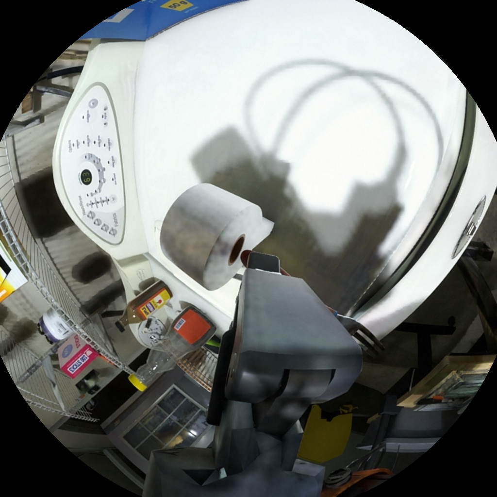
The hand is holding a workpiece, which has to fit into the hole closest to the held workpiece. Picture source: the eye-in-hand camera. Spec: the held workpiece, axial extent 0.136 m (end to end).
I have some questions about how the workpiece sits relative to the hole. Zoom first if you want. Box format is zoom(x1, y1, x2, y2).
zoom(190, 200, 290, 300)
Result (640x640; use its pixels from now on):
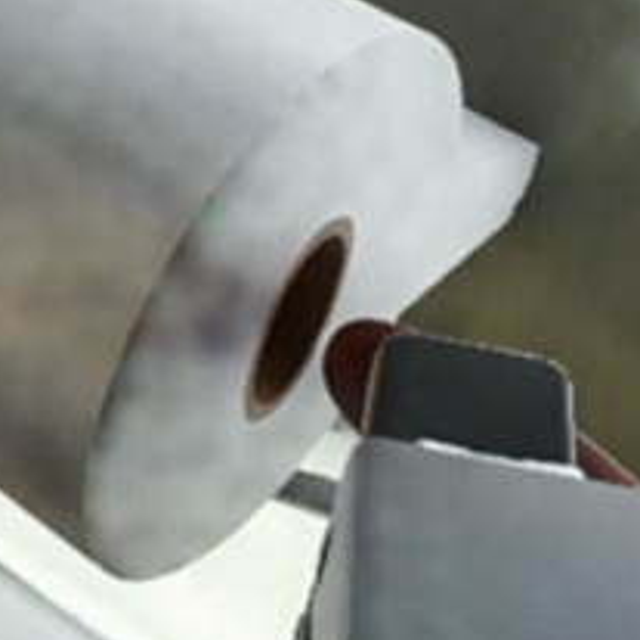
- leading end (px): (329, 341)
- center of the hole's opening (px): (298, 322)
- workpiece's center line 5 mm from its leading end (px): (359, 363)
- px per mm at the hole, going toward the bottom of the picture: 8.4
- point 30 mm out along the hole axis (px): (512, 452)
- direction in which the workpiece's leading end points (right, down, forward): [-0.75, -0.54, 0.37]
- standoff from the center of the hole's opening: 1.7 mm
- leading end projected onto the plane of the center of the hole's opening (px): (318, 334)
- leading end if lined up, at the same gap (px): (310, 329)
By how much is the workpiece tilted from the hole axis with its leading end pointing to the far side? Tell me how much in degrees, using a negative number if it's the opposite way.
4.8
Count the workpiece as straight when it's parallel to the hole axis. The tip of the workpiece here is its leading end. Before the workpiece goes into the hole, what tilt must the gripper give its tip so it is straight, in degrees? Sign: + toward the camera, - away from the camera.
+4.8°
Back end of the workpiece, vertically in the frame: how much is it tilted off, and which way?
5.3°, down
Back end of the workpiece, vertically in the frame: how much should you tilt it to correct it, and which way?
5.3°, up
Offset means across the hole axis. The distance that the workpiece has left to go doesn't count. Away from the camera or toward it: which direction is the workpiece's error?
Away from the camera.
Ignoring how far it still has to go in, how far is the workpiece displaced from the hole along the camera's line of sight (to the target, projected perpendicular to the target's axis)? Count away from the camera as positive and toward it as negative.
+8.8 mm
